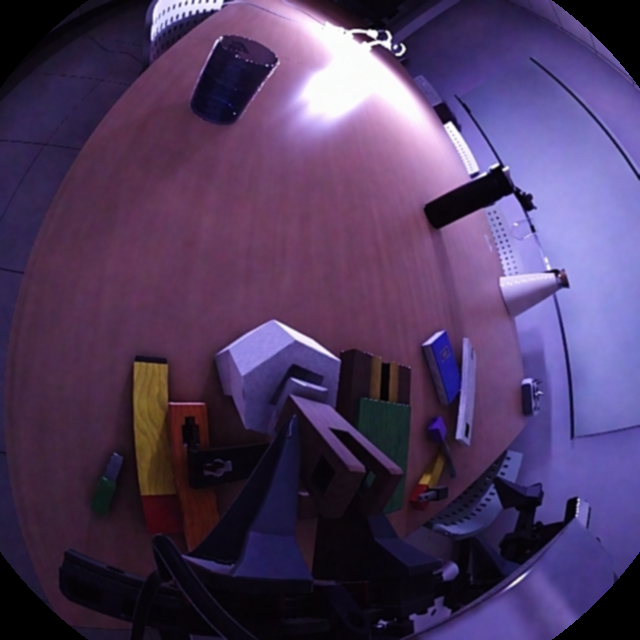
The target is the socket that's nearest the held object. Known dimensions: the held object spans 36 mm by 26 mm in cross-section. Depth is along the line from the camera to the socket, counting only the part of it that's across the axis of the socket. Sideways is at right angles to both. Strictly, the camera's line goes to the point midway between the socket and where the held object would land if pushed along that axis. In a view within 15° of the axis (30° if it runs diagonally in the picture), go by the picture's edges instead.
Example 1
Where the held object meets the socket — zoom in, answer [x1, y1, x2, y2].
[200, 310, 460, 570]
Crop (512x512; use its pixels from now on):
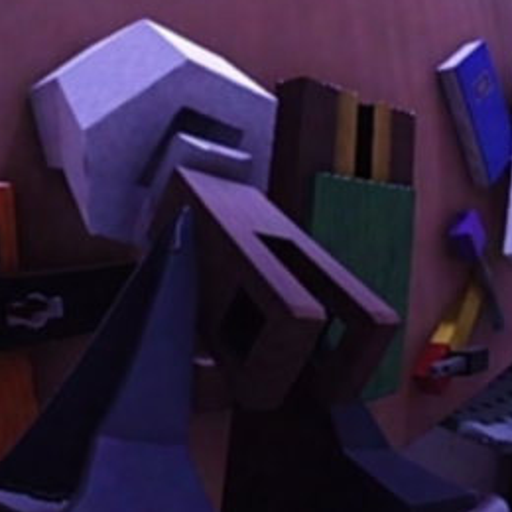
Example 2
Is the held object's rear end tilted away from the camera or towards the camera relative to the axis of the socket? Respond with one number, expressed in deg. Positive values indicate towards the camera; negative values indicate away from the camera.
13
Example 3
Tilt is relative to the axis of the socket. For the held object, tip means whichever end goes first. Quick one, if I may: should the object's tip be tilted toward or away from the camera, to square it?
Toward
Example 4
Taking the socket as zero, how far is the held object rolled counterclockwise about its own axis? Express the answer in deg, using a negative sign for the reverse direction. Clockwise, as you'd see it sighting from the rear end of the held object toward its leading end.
5
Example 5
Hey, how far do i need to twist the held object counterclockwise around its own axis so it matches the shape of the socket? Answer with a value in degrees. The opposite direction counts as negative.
-5
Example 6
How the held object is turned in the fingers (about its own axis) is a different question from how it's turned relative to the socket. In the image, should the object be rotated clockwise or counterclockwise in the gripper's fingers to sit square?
clockwise
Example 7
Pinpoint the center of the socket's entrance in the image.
(185, 168)
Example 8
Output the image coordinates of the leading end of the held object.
(190, 197)
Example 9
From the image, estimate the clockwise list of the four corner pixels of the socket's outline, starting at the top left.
(180, 104), (246, 131), (190, 223), (122, 204)
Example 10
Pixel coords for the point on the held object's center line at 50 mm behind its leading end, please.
(259, 285)
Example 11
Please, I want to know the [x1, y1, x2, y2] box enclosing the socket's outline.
[122, 104, 246, 223]
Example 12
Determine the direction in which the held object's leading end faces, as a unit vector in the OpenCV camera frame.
[-0.37, -0.10, 0.92]
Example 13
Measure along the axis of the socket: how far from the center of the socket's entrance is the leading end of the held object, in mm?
12 mm
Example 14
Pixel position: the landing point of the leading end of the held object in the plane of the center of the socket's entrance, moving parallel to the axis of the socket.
(174, 176)
